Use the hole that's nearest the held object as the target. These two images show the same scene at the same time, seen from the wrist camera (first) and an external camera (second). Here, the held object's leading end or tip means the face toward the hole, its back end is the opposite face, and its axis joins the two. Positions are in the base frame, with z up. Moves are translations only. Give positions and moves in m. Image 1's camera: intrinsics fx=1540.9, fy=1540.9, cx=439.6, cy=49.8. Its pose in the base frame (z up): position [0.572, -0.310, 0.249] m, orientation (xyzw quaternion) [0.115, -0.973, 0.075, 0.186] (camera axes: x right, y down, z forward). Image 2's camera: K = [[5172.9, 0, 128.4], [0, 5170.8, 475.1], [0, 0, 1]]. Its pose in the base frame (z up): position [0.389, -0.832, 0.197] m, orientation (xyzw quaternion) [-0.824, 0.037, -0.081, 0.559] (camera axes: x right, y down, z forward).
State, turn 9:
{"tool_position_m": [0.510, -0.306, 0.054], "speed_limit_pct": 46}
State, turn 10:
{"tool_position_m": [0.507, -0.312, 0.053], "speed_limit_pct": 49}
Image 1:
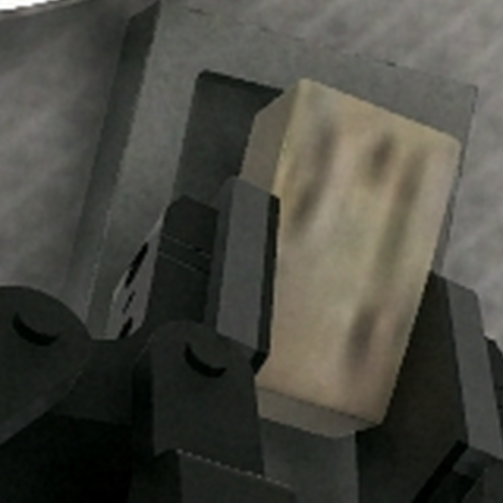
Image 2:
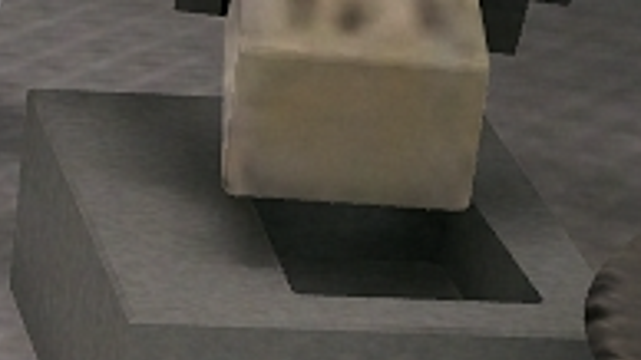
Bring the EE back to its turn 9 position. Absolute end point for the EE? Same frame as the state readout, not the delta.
[0.510, -0.306, 0.054]
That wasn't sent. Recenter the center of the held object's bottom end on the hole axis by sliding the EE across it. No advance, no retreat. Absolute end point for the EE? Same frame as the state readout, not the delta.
[0.512, -0.317, 0.053]
